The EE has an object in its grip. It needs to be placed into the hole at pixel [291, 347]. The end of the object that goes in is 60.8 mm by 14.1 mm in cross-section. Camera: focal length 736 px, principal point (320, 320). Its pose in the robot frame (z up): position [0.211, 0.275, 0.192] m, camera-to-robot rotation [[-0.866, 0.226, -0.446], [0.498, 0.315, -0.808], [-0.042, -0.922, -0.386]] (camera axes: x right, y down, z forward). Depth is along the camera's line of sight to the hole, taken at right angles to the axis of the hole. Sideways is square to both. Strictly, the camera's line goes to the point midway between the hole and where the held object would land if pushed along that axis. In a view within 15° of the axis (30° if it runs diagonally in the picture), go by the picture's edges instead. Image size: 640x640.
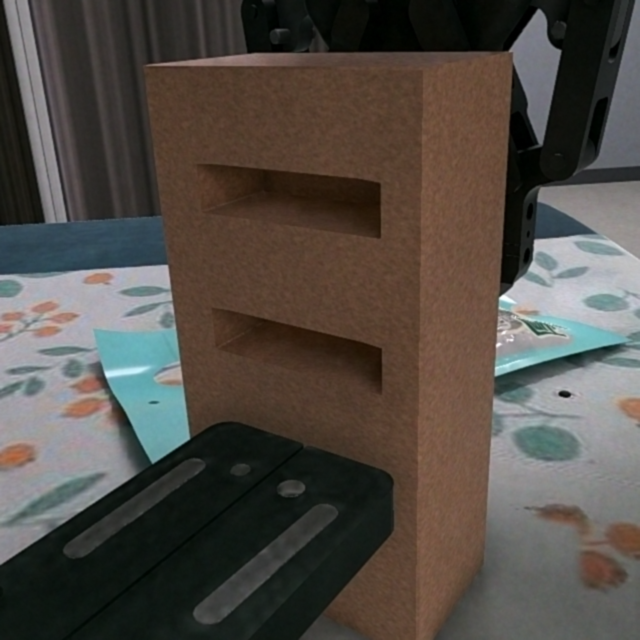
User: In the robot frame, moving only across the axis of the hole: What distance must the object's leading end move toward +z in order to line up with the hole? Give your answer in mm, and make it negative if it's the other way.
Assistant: +25.3

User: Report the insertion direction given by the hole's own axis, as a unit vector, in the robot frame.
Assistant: [-0.90, -0.43, 0.00]

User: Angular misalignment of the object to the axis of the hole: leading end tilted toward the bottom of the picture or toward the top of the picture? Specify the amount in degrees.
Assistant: 0.0°

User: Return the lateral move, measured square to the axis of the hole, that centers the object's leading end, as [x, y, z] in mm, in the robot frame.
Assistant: [7.2, -15.0, 25.3]

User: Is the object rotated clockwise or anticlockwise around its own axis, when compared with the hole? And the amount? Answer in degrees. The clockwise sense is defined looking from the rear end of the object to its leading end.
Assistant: 0.7° anticlockwise

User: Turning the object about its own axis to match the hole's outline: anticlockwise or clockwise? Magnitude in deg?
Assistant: 0.7° clockwise

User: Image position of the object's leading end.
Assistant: (307, 465)

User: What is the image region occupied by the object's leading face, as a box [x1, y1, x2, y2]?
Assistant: [230, 419, 395, 517]

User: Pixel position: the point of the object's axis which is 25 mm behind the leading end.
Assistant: (250, 513)

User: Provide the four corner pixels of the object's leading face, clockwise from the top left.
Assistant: (230, 419), (394, 473), (395, 517), (234, 458)

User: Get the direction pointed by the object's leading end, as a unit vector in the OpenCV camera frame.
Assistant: [0.57, -0.34, 0.75]

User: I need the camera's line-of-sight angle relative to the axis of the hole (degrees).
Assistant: 44.3

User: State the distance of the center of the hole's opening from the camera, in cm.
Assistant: 21.8 cm

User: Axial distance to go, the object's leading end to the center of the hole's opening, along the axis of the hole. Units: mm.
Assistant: 17.2 mm

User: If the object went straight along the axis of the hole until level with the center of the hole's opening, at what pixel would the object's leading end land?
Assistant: (341, 436)
